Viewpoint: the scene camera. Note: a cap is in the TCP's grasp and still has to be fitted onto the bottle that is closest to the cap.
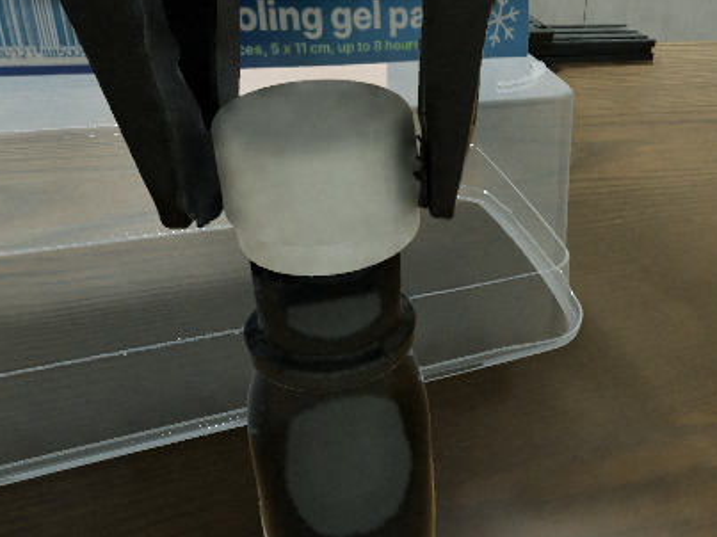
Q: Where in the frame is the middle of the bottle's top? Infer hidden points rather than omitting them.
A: (327, 249)
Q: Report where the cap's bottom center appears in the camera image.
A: (332, 227)
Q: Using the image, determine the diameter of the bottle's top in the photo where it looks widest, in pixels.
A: 152 px
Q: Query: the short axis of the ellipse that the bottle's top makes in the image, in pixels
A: 75 px
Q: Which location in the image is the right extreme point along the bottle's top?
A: (400, 243)
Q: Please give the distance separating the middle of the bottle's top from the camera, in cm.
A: 12.3 cm
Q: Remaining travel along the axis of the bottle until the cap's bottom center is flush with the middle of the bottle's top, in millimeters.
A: 4 mm
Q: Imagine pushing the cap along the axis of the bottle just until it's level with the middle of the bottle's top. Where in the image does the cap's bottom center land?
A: (334, 244)
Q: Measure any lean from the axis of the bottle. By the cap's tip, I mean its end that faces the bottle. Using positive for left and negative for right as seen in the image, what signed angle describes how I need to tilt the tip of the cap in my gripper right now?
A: 3.8°
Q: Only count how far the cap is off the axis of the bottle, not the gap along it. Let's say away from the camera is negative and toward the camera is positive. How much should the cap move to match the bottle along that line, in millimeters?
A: +1 mm
